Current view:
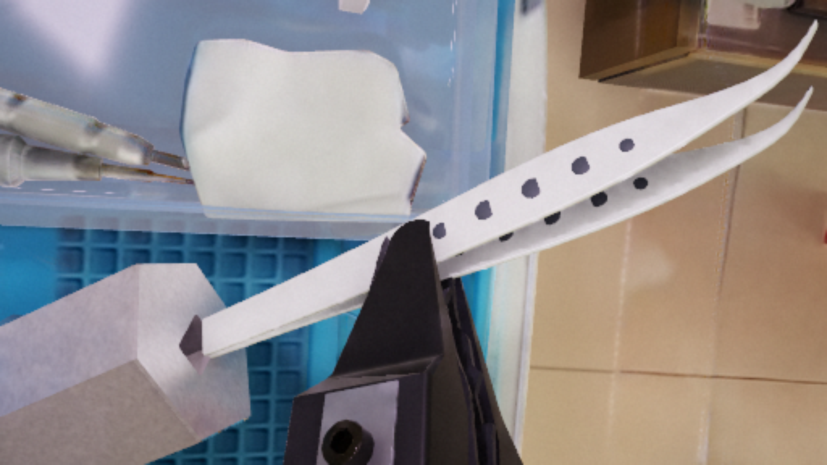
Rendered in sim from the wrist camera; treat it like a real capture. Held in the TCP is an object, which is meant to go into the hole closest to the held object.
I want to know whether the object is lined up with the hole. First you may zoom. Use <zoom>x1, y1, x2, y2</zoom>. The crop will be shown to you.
<zoom>140, 160, 390, 410</zoom>
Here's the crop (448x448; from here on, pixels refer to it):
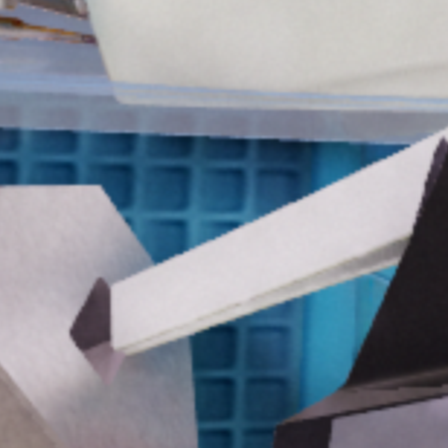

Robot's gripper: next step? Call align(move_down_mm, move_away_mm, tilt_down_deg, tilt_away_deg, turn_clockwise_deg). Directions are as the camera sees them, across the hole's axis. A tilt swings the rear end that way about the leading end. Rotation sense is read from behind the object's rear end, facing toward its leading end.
align(0.3, 0.0, -1, 4, 33)

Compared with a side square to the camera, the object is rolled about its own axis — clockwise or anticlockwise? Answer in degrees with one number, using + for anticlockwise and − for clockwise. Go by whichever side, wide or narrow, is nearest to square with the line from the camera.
-32
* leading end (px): [120, 319]
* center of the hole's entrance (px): [104, 329]
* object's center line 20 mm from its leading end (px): [285, 254]
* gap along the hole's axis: 2.2 mm
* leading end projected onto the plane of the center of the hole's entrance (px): [103, 327]
